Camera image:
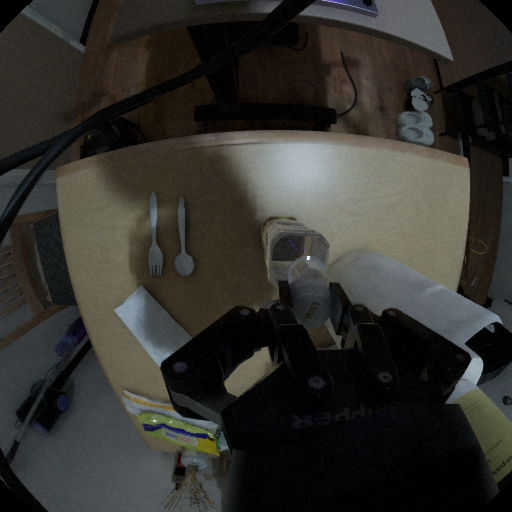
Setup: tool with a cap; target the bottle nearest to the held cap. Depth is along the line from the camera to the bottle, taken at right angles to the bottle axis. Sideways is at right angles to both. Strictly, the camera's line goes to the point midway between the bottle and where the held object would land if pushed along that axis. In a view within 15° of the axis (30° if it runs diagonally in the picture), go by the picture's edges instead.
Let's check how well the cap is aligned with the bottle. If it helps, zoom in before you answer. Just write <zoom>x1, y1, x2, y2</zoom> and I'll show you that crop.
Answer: <zoom>280, 230, 380, 330</zoom>
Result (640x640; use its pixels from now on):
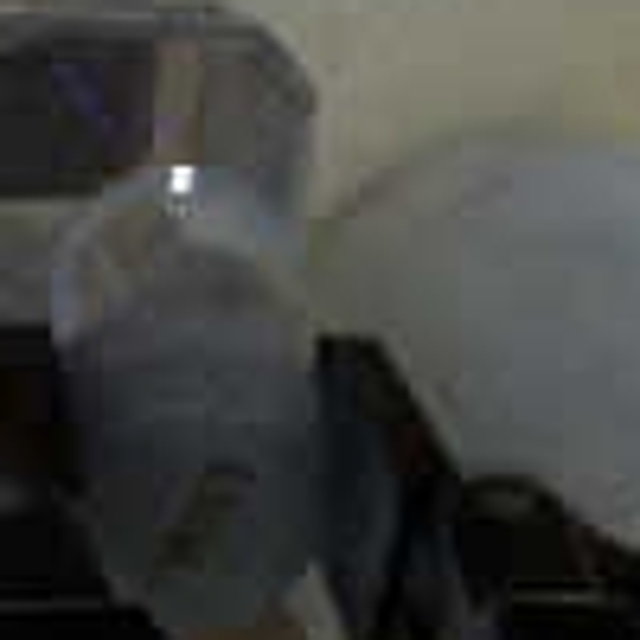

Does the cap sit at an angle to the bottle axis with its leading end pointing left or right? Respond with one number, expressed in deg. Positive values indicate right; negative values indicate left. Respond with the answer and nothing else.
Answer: 9

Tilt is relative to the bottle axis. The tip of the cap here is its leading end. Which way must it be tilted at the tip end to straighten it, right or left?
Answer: left

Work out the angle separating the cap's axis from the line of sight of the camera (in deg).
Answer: 35

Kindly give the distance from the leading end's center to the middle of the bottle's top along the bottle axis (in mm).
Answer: 6.4

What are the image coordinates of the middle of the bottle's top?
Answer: [207, 343]

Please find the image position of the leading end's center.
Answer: [174, 413]

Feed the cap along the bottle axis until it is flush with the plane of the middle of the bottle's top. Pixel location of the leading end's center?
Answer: [163, 391]

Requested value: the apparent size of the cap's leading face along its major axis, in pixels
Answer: 278

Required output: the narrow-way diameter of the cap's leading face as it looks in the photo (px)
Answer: 224

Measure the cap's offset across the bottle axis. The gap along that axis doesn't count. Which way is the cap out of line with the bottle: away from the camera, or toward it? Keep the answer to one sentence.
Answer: It is out of line away from the camera.

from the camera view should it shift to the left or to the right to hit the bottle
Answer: to the right

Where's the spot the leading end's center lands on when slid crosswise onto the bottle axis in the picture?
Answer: [220, 363]

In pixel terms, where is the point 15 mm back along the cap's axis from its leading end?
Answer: [190, 492]

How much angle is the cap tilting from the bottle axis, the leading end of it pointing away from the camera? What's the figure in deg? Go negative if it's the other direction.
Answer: -6

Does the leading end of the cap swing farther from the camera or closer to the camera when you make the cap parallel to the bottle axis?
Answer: farther
